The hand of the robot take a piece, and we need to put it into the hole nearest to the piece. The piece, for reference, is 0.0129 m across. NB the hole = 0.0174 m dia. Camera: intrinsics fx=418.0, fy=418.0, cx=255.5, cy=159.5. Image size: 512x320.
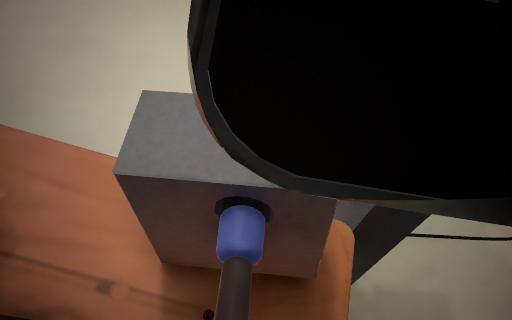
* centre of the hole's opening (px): x=243, y=211
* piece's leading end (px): x=243, y=213
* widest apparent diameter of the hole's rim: 61 px
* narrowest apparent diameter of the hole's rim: 29 px
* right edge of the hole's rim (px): x=273, y=216
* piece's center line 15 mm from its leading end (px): x=238, y=261
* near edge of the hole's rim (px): x=245, y=196
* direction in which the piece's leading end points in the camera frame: [0.08, -0.77, 0.64]
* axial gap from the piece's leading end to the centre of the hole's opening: 0.3 mm
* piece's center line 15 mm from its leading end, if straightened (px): x=236, y=263
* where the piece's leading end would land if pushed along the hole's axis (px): x=243, y=212

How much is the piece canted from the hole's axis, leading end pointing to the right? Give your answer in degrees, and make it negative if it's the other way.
-1.6

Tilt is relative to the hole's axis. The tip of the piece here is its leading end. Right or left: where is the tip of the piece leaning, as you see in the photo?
left

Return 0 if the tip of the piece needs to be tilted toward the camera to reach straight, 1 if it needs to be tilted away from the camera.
0
